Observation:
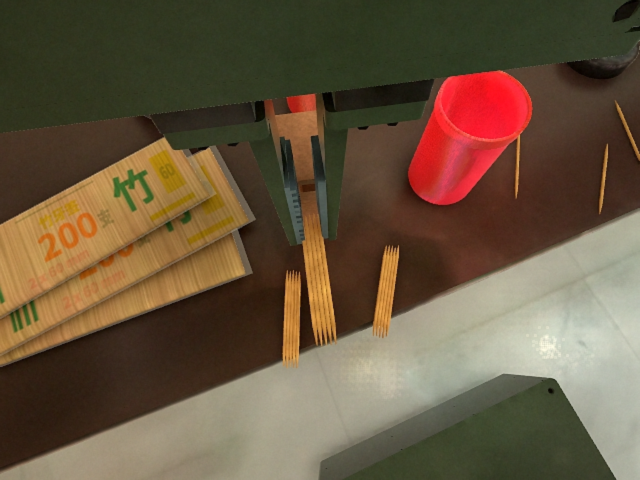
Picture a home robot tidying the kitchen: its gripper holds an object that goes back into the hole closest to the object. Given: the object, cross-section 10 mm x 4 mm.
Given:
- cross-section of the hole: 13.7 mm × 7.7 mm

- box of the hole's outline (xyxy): [299, 182, 327, 192]
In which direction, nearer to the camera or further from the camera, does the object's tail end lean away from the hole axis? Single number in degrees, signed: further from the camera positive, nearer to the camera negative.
-0.1
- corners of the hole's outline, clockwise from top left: [299, 185], [327, 182], [327, 189], [300, 192]
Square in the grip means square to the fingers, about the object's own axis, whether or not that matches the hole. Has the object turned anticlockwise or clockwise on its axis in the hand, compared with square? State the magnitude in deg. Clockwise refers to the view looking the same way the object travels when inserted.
anticlockwise, 1.1°
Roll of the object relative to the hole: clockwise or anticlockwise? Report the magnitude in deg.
anticlockwise, 0.8°
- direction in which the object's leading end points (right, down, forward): [-0.13, -0.94, 0.33]
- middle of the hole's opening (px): [313, 187]
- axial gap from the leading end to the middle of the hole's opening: 13.9 mm
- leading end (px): [309, 214]
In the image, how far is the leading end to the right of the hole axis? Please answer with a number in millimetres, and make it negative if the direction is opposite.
-3.7
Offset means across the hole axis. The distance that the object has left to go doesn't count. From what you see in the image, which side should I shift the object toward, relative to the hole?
The right
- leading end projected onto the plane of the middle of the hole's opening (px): [306, 189]
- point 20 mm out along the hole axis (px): [318, 224]
